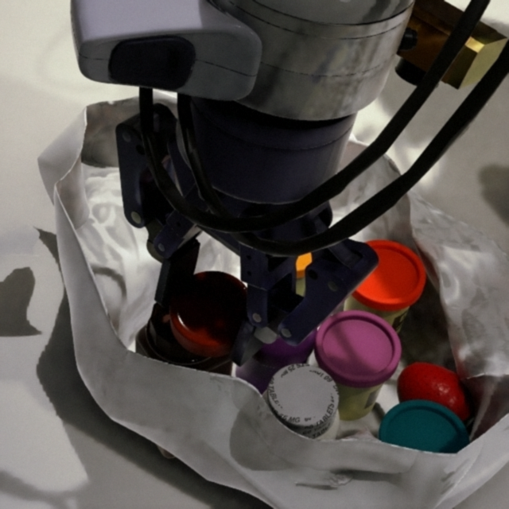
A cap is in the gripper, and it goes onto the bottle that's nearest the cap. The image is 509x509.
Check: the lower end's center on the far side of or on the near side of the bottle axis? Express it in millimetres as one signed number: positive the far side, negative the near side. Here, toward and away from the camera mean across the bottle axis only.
-5
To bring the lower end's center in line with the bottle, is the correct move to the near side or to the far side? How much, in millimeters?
5 mm to the far side
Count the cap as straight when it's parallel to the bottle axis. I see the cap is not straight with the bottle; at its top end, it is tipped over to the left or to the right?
It is tipped to the left.
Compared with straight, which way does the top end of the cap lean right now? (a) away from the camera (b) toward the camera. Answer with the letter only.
b
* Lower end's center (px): (212, 319)
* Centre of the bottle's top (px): (186, 317)
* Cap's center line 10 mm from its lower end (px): (211, 310)
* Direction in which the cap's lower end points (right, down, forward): [-0.01, 0.50, 0.87]
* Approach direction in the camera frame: [-0.08, 0.63, 0.77]
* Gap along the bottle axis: 7 mm
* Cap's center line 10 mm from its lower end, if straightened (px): (213, 307)
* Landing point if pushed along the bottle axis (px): (211, 326)
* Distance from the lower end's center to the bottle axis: 15 mm
